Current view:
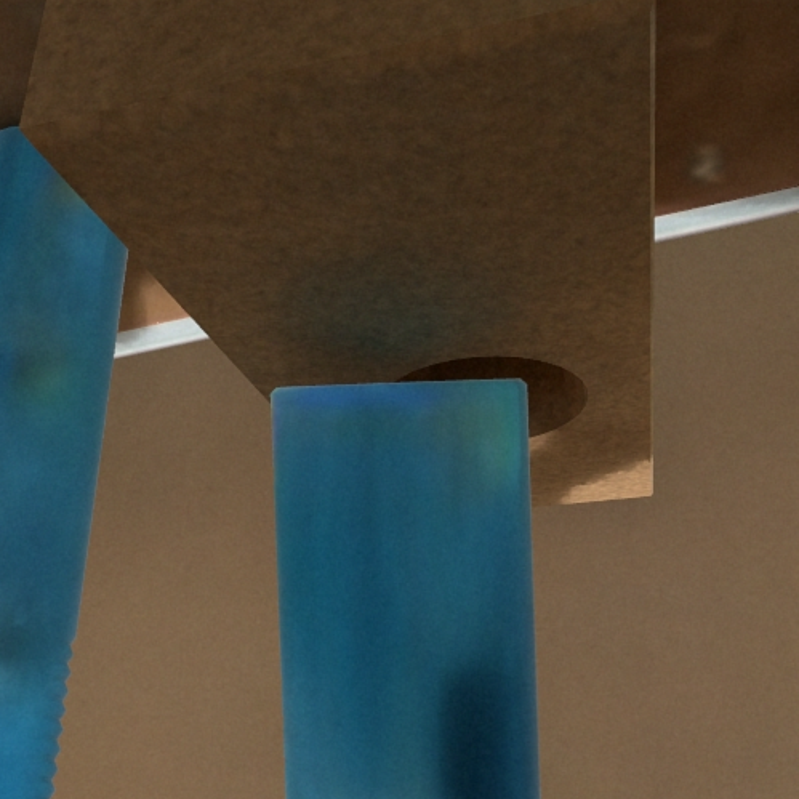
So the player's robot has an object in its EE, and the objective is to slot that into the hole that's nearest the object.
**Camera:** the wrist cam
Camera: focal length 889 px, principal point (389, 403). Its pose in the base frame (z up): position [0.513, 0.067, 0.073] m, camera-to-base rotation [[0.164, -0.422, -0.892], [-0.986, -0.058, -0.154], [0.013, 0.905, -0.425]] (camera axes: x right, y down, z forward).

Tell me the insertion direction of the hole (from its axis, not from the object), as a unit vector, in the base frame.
[0.00, 0.00, -1.00]
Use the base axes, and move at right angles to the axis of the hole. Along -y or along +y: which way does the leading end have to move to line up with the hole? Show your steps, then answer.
Move right ≈ 7.5 mm, along [0.24, -0.97, 0.00]
Move farther from the camera ≈ 18.5 mm, along [-0.97, -0.24, 0.00]
y: 7.5 × -0.97 + 18.5 × -0.24 = -11.7 mm
Answer: -y
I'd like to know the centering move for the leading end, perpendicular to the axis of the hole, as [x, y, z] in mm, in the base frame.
[-16.2, -11.7, 0.0]
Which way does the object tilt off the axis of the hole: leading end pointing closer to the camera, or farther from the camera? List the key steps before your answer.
If it were straight, the object would be seen about 64° from end-on
It's seen about 90° from end-on
Its tail end leans 90 - 64 = 26° farther from the camera, so its leading end points closer to the camera
Answer: Closer
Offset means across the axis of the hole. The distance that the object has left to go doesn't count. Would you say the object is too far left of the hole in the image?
Yes
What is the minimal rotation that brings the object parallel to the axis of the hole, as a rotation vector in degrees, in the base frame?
[-6, 26, 0]
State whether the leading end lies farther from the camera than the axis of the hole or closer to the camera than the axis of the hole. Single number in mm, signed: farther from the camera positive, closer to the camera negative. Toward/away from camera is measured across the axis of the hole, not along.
-18.5
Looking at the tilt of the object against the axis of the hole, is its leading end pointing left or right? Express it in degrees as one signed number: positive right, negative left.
0
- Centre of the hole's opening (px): (482, 405)
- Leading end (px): (398, 383)
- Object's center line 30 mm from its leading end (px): (411, 748)
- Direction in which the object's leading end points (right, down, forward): [-0.04, -1.00, -0.02]
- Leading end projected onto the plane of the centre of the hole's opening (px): (396, 317)
